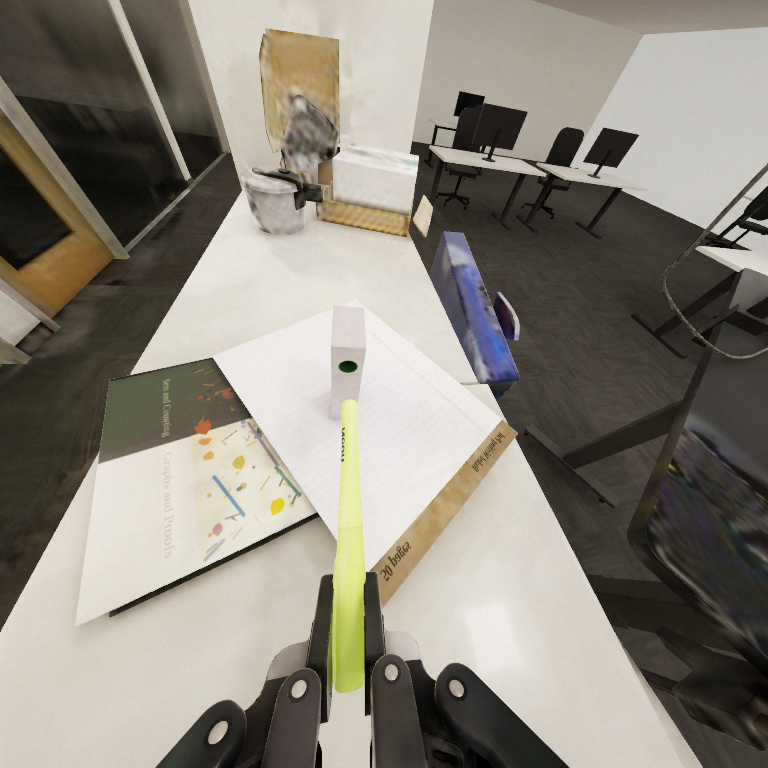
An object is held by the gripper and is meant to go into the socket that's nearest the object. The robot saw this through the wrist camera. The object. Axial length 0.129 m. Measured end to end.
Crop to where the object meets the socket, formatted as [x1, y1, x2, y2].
[290, 340, 420, 470]
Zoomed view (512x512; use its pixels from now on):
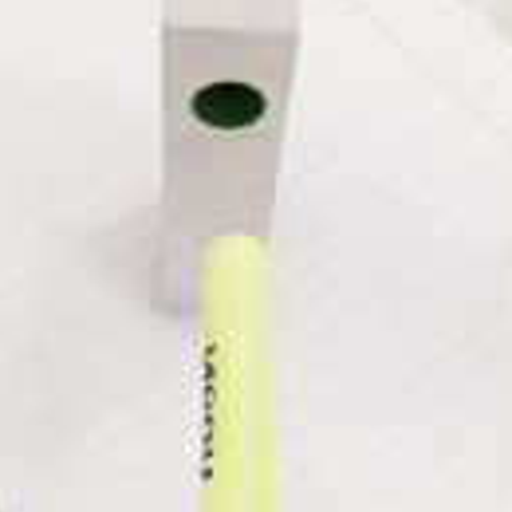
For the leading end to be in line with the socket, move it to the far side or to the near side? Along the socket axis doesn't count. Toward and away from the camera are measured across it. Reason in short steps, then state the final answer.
Leading end at [234, 245], socket at [229, 105]
Gap along the axis ≈ 29.2 mm
Pushed straight in, it lands at [234, 119]
Its miss has a component of 13.4 px to the far side
Scale that way ≈ 3.29 px/mm
Offset = 13.4 / 3.29 = 4.1 mm
So: Near side
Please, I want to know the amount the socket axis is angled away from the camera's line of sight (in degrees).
50
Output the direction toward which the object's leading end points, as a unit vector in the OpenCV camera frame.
[-0.08, -0.80, 0.59]
